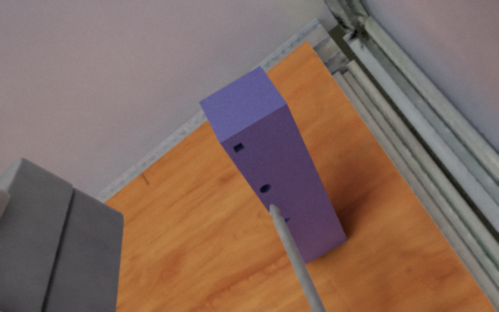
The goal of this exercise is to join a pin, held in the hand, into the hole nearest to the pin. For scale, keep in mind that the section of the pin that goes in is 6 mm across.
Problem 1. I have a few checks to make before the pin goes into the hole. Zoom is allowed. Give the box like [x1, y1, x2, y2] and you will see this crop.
[220, 140, 320, 240]
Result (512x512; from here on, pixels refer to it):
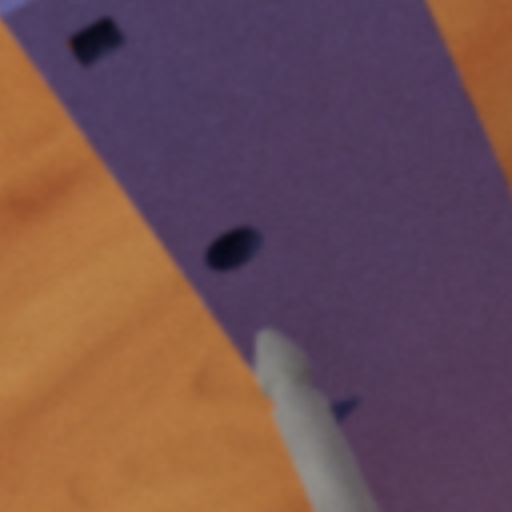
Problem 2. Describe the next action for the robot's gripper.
Tilt the pin's tail end 3.3 degrees right and 8.4 degrees to the far side, pivoting on its leading end. Move the pin 1.5 mm right and 9.7 mm to the far side. Then slide it straight in.
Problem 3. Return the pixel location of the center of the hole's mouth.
(234, 249)
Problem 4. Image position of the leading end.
(266, 334)
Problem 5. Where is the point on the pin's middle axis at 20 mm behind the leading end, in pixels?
(324, 464)
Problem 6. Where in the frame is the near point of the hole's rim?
(225, 233)
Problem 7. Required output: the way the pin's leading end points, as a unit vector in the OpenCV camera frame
[-0.27, -0.61, 0.74]
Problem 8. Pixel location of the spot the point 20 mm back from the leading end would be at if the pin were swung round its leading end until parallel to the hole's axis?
(341, 472)
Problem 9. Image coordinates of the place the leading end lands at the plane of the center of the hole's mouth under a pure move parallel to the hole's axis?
(200, 214)
